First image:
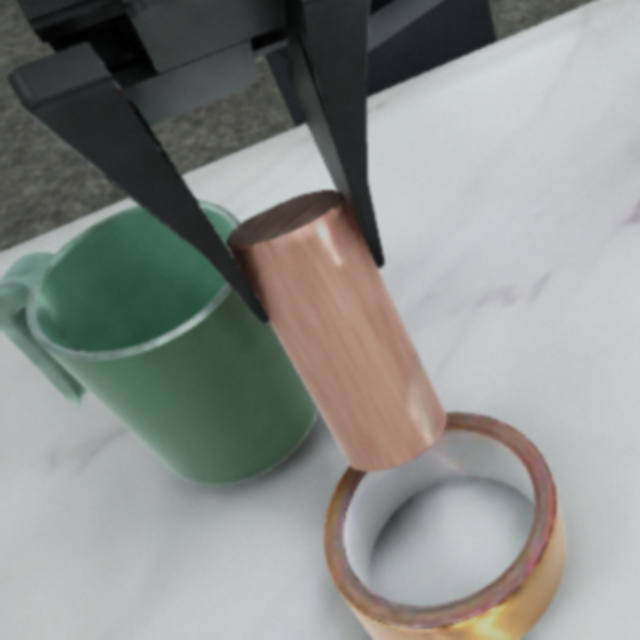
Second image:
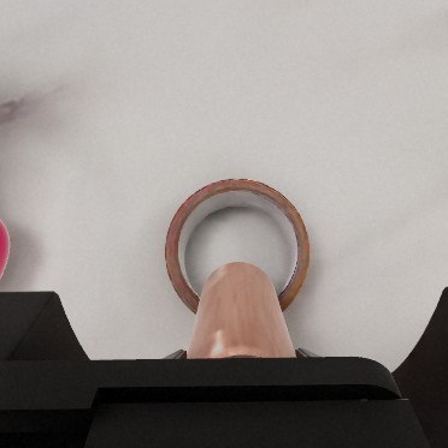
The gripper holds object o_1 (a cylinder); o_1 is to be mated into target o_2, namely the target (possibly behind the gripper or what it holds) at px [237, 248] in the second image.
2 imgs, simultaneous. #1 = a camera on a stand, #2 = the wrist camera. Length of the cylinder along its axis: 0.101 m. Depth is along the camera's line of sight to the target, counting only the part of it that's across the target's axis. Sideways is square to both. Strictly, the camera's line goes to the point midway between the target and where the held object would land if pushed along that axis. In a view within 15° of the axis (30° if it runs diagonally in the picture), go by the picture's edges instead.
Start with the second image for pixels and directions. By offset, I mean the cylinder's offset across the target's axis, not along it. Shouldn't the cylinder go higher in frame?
Yes
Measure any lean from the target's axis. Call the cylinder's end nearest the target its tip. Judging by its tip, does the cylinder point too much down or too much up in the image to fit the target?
up
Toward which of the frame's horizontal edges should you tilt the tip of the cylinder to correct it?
Toward the bottom edge
